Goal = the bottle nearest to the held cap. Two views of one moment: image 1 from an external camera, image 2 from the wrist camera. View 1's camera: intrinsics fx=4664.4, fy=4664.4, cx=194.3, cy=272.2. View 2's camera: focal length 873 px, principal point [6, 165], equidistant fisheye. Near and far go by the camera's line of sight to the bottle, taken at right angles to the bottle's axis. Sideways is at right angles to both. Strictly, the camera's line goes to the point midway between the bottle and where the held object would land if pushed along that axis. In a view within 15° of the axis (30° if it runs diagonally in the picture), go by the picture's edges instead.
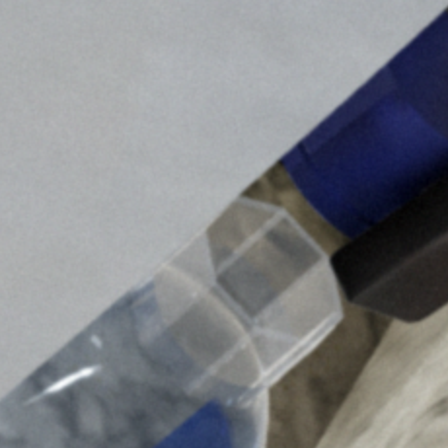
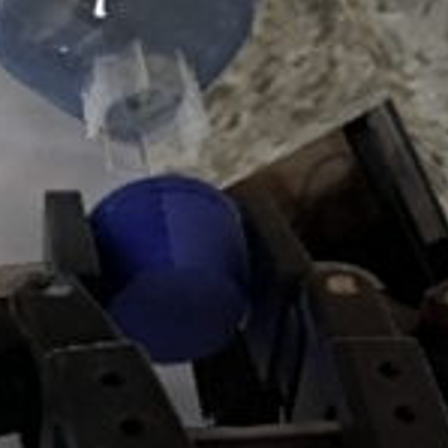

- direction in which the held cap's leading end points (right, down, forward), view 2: [0.01, -0.60, 0.80]
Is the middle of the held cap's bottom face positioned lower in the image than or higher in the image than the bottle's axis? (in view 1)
higher
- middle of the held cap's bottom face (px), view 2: [160, 237]
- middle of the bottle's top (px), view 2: [150, 133]
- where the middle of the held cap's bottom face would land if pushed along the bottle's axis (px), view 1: [242, 264]
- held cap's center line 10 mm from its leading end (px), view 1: [399, 125]
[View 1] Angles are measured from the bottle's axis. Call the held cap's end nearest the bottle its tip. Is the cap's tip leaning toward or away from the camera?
It's leaning toward the camera.
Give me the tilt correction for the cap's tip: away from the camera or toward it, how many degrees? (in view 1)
Away from the camera, 2.5°
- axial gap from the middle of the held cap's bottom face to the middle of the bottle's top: 26.5 mm
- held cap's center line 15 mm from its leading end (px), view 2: [170, 292]
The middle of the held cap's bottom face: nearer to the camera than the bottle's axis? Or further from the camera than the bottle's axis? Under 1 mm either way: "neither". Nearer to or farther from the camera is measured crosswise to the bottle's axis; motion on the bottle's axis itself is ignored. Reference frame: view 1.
nearer
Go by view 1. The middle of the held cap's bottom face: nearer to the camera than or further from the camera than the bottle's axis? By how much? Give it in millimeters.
4.0 mm nearer
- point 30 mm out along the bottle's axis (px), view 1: [398, 158]
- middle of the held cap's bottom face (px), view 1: [354, 164]
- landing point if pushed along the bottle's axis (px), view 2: [143, 152]
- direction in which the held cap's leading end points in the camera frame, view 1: [-0.61, 0.53, 0.59]
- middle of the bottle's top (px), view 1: [271, 270]
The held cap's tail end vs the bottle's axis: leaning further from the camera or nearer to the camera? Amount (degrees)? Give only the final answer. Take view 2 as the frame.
2.6° nearer
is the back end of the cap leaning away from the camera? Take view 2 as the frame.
no
